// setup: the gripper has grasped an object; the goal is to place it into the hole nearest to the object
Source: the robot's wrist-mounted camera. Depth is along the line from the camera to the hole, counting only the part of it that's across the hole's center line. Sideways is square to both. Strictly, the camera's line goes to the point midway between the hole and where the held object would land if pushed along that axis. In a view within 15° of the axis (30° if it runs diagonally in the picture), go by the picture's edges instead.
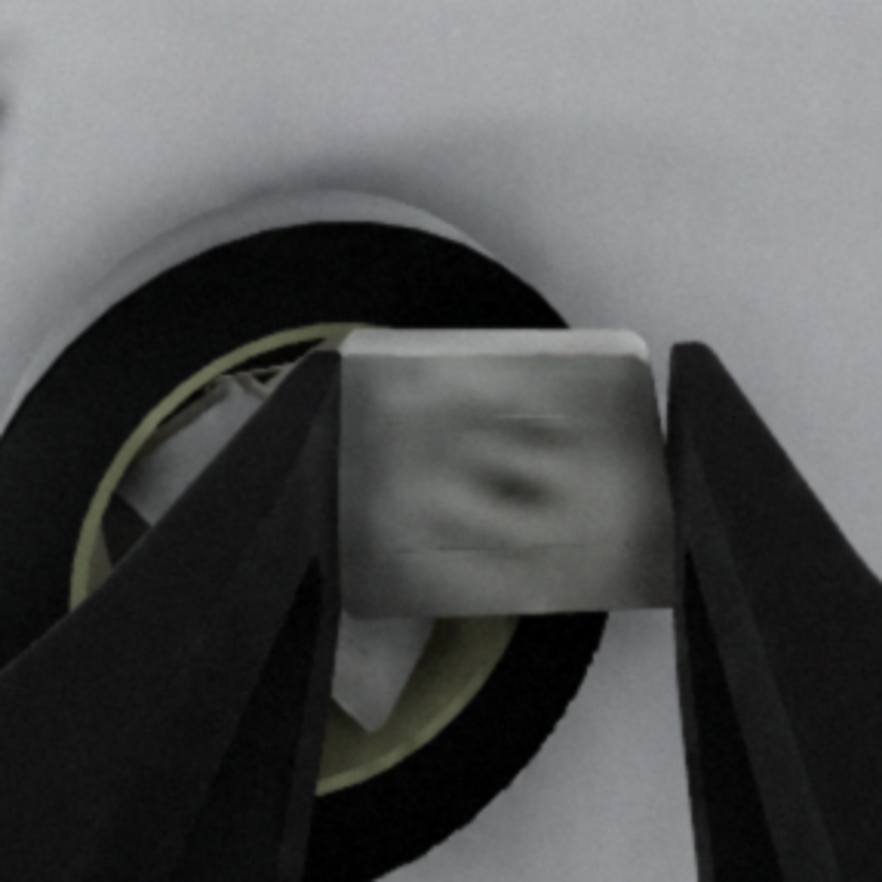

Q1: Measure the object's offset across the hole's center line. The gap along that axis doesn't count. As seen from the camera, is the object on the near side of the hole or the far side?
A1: near
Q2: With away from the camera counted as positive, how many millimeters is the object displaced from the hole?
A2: -2 mm
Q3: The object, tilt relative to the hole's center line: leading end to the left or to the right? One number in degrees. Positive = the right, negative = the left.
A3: +15
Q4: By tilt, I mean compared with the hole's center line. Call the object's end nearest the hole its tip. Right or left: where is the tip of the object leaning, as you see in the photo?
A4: right
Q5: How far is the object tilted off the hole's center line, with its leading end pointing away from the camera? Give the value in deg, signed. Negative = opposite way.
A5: +9
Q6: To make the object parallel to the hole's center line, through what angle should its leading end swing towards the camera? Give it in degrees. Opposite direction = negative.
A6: +9
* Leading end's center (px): (512,446)
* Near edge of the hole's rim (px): (225,368)
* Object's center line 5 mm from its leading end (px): (510,466)
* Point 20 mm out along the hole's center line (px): (352,674)
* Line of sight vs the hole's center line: 24°
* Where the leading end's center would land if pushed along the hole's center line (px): (492,421)
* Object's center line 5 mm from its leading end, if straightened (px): (528,466)
